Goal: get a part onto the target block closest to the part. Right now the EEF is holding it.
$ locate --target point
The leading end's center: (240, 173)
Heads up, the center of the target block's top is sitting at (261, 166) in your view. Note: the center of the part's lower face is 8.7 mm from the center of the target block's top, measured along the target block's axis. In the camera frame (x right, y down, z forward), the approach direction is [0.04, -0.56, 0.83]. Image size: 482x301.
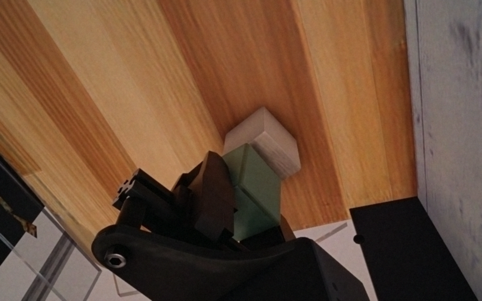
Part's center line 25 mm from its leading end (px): (234, 211)
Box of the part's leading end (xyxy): [199, 140, 282, 201]
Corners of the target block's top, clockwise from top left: (220, 163), (264, 131), (302, 169), (258, 197)
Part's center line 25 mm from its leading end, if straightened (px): (238, 209)
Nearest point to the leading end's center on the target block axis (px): (261, 176)
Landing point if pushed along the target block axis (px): (241, 163)

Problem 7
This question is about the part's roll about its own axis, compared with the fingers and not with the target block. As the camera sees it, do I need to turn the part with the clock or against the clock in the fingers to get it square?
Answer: against

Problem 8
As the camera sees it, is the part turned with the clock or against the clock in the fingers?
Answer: with

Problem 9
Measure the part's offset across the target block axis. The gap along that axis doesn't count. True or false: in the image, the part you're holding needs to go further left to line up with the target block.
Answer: False

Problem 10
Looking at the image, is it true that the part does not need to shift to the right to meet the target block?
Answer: No

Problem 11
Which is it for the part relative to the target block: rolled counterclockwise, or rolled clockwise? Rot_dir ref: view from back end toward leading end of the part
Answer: Clockwise

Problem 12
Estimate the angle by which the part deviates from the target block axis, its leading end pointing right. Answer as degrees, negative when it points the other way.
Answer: 4

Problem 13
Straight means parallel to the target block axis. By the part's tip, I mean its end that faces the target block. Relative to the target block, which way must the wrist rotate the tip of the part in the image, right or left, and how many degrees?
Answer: Left, 4 degrees

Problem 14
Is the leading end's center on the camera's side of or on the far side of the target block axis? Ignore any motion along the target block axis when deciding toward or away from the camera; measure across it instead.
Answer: Camera's side

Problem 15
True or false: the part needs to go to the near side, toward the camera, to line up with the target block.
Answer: False
